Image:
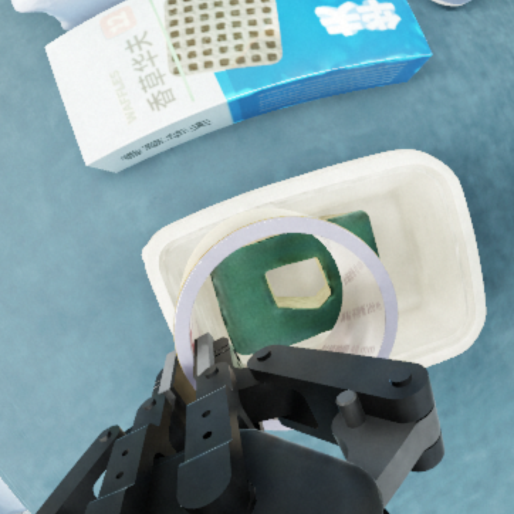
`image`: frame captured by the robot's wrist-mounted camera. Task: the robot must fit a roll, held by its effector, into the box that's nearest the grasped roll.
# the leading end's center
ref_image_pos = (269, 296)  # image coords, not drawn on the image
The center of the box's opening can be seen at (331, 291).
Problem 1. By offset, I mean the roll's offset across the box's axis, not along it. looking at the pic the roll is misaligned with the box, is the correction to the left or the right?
to the right
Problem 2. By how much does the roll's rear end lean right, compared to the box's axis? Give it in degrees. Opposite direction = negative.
7.9
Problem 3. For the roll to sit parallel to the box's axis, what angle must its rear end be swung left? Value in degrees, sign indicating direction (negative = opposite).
7.9
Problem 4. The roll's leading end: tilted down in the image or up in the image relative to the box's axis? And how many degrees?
up, 3.9 degrees
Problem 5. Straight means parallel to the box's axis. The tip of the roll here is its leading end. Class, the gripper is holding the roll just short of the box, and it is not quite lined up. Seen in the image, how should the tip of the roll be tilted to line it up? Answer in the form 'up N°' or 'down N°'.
down 3.9°
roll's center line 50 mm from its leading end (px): (288, 331)
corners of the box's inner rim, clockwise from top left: (149, 248), (440, 156), (479, 339), (223, 420)
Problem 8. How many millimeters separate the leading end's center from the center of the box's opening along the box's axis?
Hard to tell when looking along the axis: roughly 5 to 27 mm. A side view would help.
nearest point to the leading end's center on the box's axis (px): (335, 295)
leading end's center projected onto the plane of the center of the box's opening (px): (268, 292)
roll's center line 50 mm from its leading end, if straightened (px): (271, 322)
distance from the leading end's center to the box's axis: 34 mm
